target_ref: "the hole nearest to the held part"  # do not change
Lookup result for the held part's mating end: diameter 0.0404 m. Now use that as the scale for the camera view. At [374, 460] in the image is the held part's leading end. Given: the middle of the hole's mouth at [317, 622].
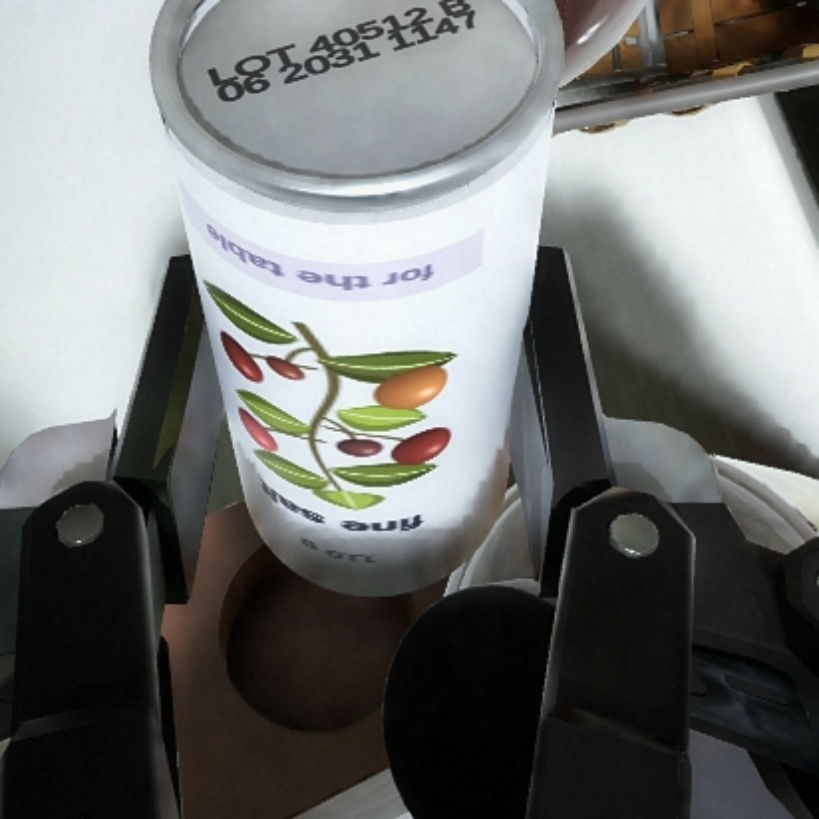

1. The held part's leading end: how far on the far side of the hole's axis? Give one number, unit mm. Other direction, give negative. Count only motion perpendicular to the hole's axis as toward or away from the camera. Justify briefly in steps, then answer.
Leading end at [374, 460], hole at [317, 622]
Gap along the axis ≈ 100.6 mm
Pushed straight in, it lands at [377, 685]
Its miss has a component of 68.0 px nearer to the camera
Scale that way ≈ 4.91 px/mm
Offset = 68.0 / 4.91 = 13.8 mm
=> -13.8
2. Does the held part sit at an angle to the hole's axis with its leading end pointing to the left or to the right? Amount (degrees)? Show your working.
Leading end at [374, 460]
50 mm back along its center line: [366, 268]
If it were straight, that would be at [372, 266]
The difference has a component of 6.4 px to the left
At about 8.16 px/mm, that's 6.4 / 8.16 = 0.8 mm
Its rear end leans asin(0.8 / 50) = 1° that way, so its leading end points to the right
=> Right, 1°
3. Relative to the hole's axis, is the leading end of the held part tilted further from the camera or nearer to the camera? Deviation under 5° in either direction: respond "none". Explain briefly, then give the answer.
If it were straight, the held part would be seen about 27° from end-on
It's seen about 26° from end-on
Its rear end leans 27 - 26 = 1° nearer to the camera, so its leading end points further from the camera
=> none
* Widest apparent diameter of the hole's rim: 208 px
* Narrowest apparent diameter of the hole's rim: 196 px
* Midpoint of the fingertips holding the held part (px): [369, 298]
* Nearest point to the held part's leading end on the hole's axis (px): [292, 384]
